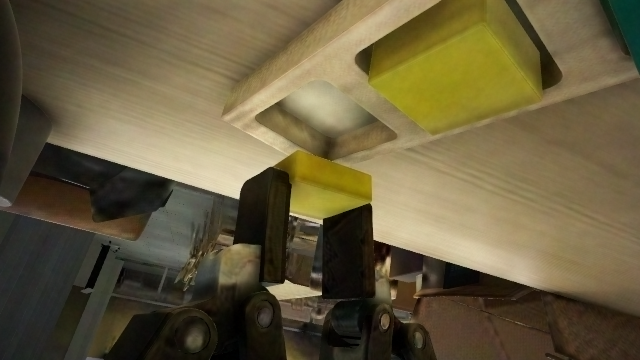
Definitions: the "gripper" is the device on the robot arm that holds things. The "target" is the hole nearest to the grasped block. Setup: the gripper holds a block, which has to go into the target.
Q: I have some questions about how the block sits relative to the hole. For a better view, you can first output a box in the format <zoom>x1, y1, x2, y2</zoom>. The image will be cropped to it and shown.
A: <zoom>210, 0, 490, 280</zoom>
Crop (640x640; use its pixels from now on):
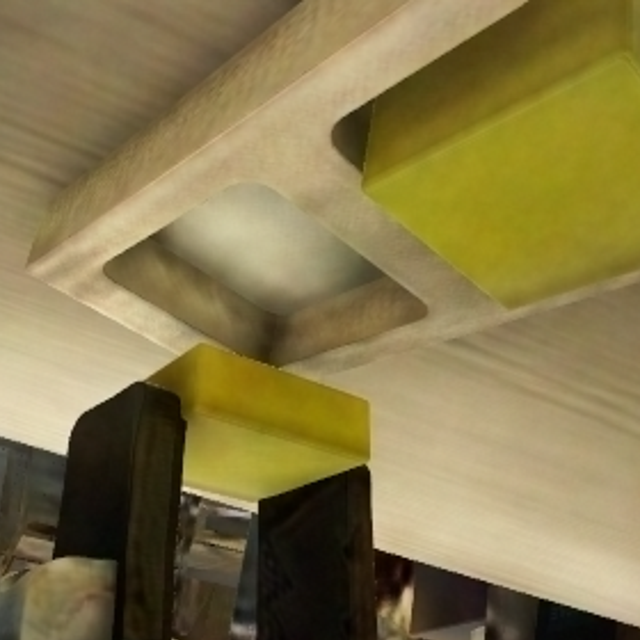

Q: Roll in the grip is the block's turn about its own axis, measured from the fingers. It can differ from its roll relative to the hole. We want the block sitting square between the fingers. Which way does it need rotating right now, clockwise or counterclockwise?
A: It needs rotating clockwise, by 5.3°.

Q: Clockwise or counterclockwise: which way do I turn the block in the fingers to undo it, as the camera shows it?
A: clockwise

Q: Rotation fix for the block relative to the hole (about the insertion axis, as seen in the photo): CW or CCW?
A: CW

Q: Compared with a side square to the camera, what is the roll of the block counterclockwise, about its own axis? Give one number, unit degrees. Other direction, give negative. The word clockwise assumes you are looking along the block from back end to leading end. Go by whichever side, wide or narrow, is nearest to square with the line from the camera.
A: -32.8

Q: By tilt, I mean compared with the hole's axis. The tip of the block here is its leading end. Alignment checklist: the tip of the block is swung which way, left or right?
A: left

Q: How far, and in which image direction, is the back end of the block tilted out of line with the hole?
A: 7.9° to the right

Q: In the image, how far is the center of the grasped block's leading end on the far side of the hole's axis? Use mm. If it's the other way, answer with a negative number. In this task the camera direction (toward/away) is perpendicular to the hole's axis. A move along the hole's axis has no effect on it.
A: 11.8

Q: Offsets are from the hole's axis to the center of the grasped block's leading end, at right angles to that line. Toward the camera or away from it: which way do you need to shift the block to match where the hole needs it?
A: Toward

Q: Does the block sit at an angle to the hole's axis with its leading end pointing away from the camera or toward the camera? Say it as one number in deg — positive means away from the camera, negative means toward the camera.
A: -0.4

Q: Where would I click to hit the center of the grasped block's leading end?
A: x=232, y=402

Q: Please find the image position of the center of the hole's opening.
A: x=261, y=291

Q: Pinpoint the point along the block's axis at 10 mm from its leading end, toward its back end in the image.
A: x=229, y=459

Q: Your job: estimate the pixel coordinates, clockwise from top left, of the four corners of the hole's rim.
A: x=92, y=270, x=251, y=173, x=439, y=314, x=269, y=371

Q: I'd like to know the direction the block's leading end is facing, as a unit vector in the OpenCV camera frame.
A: [0.04, -0.92, 0.38]

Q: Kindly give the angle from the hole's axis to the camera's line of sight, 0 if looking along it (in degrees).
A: 58.6°

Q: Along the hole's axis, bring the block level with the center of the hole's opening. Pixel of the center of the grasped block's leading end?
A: x=248, y=326
